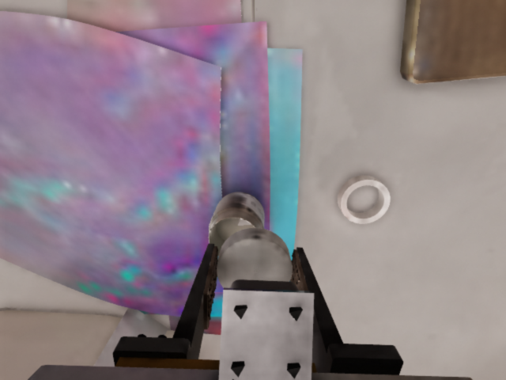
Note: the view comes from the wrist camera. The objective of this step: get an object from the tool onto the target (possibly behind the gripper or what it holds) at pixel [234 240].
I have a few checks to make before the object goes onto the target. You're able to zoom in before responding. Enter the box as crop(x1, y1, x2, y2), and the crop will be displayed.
crop(170, 150, 330, 310)
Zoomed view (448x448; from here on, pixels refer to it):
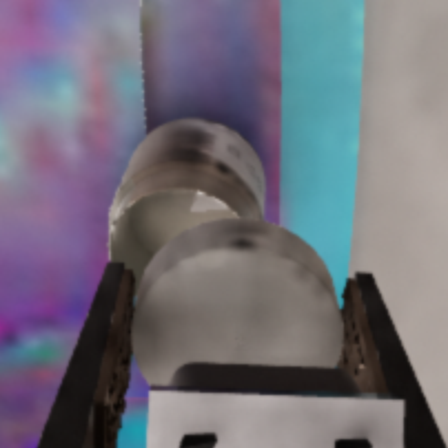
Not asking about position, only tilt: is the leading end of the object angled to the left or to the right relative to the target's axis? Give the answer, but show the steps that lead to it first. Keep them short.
Leading end at (236, 303)
10 mm back along its center line: (237, 327)
If it were straight, that would be at (234, 328)
The difference has a component of 2.4 px to the right
At about 4.19 px/mm, that's 2.4 / 4.19 = 0.6 mm
Its back end leans asin(0.6 / 10) = 3° that way, so its leading end points to the left
Final answer: left
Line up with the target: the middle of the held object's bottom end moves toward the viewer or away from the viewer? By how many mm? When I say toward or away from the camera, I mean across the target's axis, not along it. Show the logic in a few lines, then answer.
Leading end at (236, 303), target at (180, 252)
Gap along the axis ≈ 40.6 mm
Pushed straight on, it lands at (243, 223)
Its miss has a component of 37.6 px toward the viewer
Scale that way ≈ 2.86 px/mm
Offset = 37.6 / 2.86 = 13.1 mm
Final answer: 13.1 mm away
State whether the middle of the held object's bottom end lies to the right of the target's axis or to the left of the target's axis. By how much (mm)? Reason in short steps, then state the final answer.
Leading end at (236, 303), target at (180, 252)
Gap along the axis ≈ 40.6 mm
Pushed straight on, it lands at (243, 223)
Its miss has a component of 57.2 px to the right
Scale that way ≈ 3.3 px/mm
Offset = 57.2 / 3.3 = 17.3 mm
Final answer: 17.3 mm right
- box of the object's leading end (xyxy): [138, 216, 335, 384]
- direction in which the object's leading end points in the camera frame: [-0.01, -0.34, 0.94]
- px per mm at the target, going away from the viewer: 2.8
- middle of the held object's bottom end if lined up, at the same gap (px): (162, 336)
